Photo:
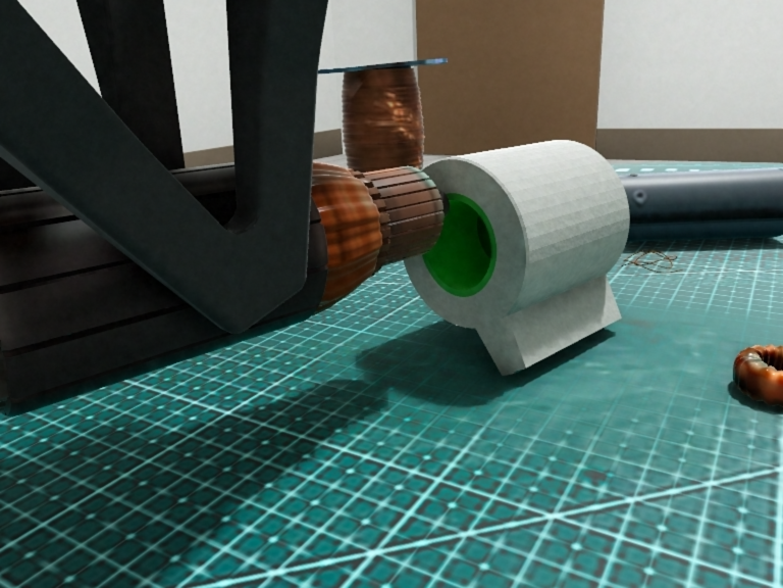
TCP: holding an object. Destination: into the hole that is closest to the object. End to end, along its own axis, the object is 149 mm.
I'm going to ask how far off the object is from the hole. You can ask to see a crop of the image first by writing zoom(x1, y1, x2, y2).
zoom(260, 80, 580, 400)
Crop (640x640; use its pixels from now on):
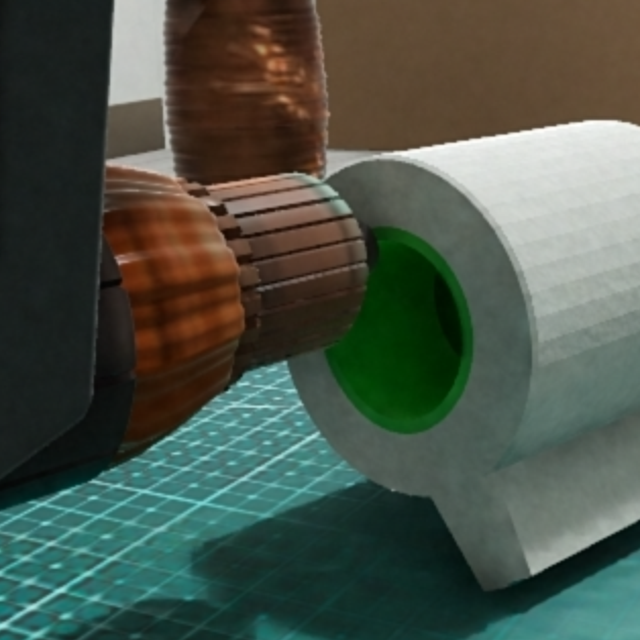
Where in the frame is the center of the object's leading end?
[359, 248]
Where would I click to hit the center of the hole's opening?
[392, 332]
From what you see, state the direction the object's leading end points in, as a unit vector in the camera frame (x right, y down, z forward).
[0.72, -0.25, 0.64]
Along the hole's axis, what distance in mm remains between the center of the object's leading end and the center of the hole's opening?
1.5 mm
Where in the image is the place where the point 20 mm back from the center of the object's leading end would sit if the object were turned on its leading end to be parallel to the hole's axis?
[223, 279]
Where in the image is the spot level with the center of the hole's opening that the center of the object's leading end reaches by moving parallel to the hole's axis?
[368, 246]
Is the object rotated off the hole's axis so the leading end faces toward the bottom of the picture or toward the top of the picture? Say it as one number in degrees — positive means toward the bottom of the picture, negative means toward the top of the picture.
-1
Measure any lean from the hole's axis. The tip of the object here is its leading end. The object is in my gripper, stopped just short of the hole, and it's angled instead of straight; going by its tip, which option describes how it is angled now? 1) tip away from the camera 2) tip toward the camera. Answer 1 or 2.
1
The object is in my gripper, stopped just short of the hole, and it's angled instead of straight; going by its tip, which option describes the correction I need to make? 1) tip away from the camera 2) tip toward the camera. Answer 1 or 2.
2
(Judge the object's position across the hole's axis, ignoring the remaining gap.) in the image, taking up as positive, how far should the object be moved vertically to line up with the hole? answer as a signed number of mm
-10.0 mm
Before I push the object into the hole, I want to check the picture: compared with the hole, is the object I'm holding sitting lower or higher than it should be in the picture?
higher
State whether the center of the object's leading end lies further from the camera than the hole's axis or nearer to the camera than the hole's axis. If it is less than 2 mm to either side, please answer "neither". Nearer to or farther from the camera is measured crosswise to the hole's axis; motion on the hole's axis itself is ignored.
neither
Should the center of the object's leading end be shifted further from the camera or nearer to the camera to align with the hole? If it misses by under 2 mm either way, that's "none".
none
